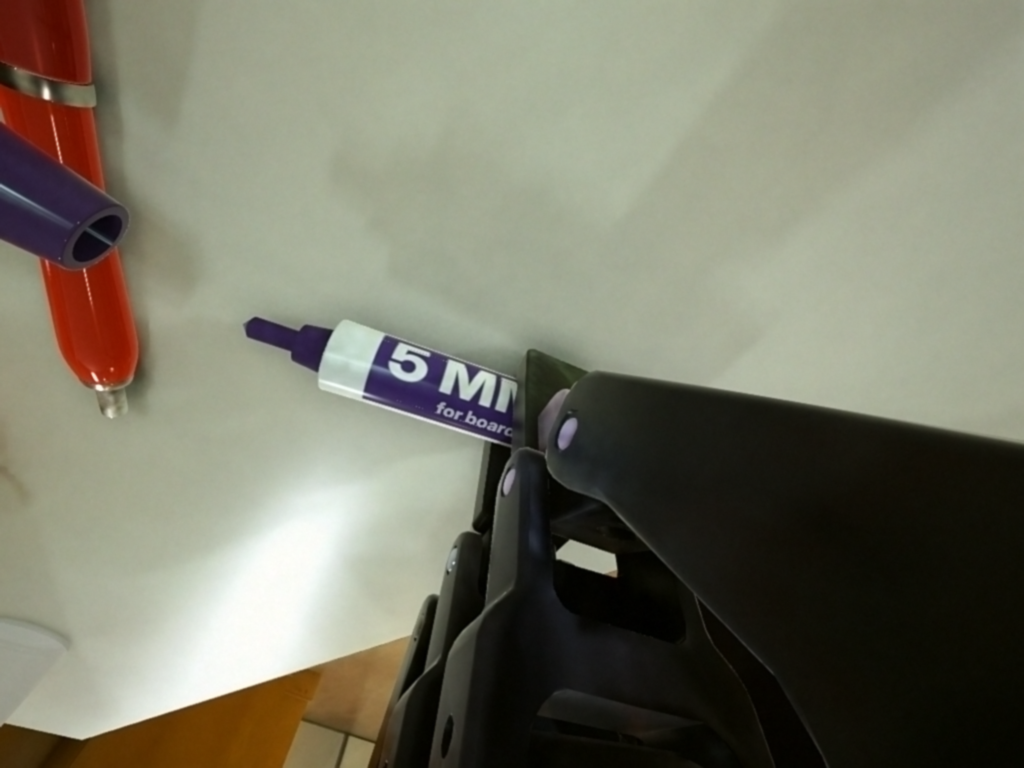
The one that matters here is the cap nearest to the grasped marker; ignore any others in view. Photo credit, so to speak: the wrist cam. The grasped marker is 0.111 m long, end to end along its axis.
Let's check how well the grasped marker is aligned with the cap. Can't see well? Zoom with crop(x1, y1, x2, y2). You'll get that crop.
crop(0, 70, 490, 560)
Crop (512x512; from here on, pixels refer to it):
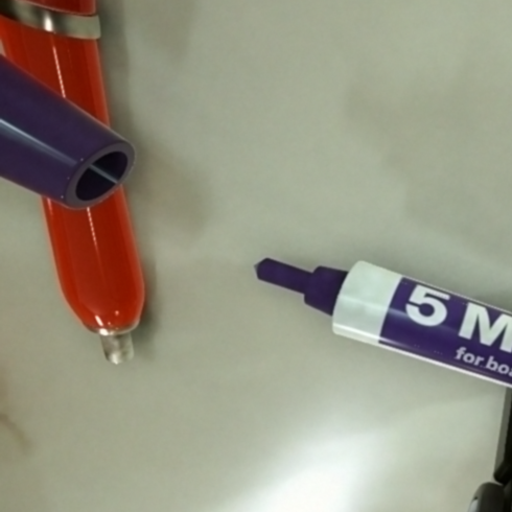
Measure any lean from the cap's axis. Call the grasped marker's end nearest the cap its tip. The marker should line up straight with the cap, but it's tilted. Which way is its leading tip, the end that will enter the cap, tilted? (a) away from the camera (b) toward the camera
a
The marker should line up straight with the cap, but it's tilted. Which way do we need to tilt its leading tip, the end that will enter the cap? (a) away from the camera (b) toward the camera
b
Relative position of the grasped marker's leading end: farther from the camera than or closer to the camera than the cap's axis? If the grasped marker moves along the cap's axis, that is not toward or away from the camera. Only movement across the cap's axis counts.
Closer
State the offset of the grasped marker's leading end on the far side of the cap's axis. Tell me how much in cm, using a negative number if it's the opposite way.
-0.4
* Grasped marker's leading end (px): (253, 265)
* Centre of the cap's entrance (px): (102, 176)
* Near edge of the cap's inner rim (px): (87, 167)
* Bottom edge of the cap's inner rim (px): (80, 200)
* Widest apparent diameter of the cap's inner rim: 65 px
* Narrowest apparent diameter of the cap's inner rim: 31 px
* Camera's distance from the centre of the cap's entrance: 11.0 cm
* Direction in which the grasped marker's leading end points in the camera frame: [-0.92, -0.32, -0.24]
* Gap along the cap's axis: 2.7 cm
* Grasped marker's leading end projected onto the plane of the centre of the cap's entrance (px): (90, 173)
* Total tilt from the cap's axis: 21.3 deg
